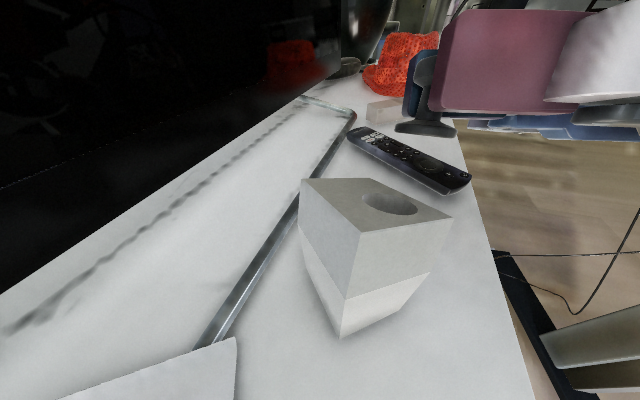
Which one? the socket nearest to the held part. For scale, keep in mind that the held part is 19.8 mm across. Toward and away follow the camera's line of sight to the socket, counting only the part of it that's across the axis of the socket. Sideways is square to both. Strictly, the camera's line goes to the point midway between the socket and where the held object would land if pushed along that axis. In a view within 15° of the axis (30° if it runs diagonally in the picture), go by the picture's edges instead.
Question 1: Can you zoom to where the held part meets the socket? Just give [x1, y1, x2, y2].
[310, 60, 490, 240]
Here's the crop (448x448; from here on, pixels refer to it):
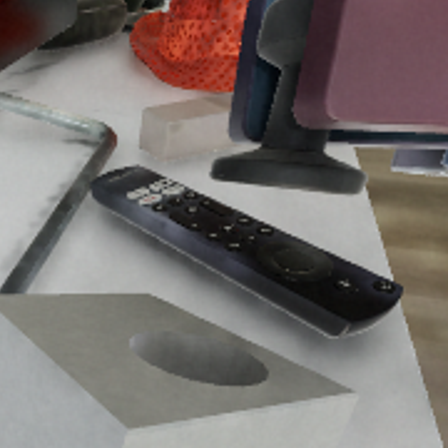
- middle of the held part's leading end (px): (280, 188)
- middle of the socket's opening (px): (196, 355)
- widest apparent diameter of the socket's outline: 142 px
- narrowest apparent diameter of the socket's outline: 45 px
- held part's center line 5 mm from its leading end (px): (291, 151)
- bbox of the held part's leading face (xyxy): [208, 180, 360, 197]
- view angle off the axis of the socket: 71°
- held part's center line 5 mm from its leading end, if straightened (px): (291, 151)
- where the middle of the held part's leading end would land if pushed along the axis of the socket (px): (228, 354)

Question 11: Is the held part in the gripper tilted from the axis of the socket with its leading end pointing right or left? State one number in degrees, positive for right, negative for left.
1

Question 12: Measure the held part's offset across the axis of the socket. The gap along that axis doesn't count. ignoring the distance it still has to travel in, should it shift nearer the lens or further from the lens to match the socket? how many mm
nearer the lens, 5 mm

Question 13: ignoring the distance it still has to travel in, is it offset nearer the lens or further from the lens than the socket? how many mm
further from the lens, 5 mm

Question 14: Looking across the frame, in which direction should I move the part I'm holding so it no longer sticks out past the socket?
To the left.

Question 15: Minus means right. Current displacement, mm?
-5 mm
